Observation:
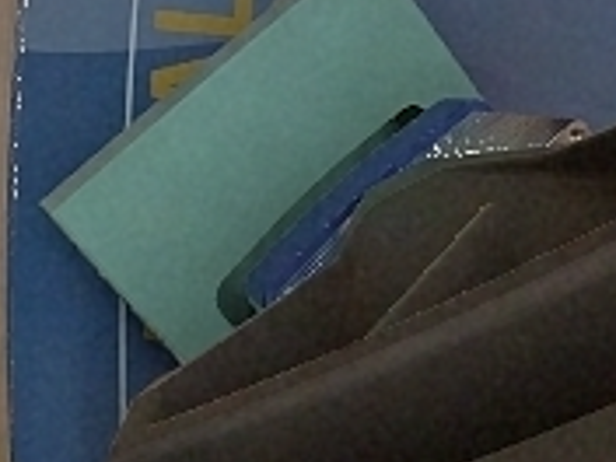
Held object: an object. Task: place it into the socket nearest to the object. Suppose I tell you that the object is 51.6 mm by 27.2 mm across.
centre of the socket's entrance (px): (361, 247)
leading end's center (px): (382, 233)
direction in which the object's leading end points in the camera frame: [-0.45, 0.02, 0.89]
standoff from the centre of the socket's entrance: 8.9 mm
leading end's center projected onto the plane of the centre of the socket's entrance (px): (360, 228)
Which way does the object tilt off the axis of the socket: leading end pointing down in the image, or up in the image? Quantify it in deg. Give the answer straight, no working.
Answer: up, 4.0°
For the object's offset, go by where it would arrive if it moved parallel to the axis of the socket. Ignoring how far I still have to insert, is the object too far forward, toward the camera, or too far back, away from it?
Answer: It's too far forward.
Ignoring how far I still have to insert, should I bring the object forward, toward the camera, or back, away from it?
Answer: I should bring it back.
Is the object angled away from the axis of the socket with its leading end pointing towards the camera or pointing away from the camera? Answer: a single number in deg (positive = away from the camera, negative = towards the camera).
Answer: 0.3
